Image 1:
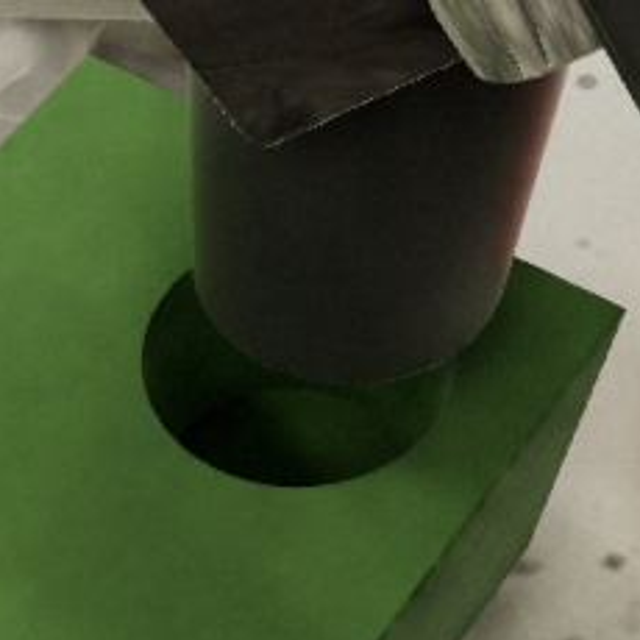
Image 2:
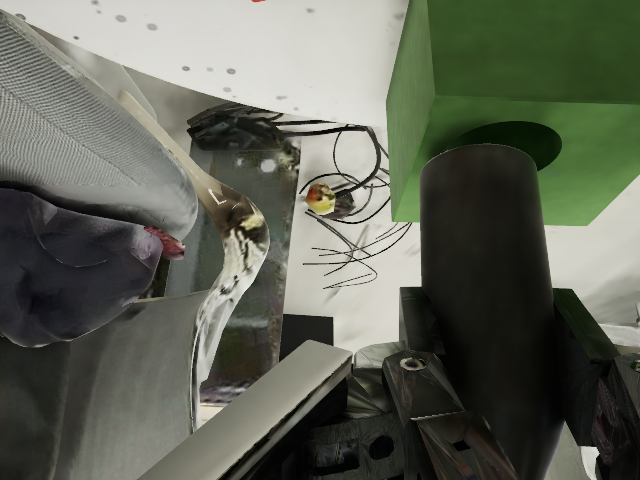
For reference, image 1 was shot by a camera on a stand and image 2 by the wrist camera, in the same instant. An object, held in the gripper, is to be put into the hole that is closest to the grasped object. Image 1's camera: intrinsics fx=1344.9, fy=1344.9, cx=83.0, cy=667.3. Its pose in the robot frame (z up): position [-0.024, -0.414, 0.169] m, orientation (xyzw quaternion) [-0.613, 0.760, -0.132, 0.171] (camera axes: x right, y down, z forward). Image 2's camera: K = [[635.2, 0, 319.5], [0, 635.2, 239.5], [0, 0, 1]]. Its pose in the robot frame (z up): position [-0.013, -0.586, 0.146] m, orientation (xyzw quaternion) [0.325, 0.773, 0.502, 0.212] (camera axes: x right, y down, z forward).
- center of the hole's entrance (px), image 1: [296, 354]
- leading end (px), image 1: [346, 266]
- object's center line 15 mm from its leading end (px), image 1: [361, 153]
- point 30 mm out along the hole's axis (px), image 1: [312, 136]
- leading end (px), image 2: [476, 172]
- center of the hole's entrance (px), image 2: [500, 154]
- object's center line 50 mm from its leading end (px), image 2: [489, 350]
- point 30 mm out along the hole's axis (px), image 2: [513, 252]
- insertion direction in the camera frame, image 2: [0.00, -0.91, 0.41]
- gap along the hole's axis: 6 mm
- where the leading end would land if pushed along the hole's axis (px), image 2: [474, 152]
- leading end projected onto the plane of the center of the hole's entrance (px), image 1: [341, 307]
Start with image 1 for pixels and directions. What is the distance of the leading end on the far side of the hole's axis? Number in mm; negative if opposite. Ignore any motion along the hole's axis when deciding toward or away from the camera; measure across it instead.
6
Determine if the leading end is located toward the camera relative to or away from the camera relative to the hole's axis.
away
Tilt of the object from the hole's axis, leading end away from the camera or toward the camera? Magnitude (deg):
toward, 2°
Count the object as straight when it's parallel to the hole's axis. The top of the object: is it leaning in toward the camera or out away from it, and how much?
Out away from the camera, 2 degrees
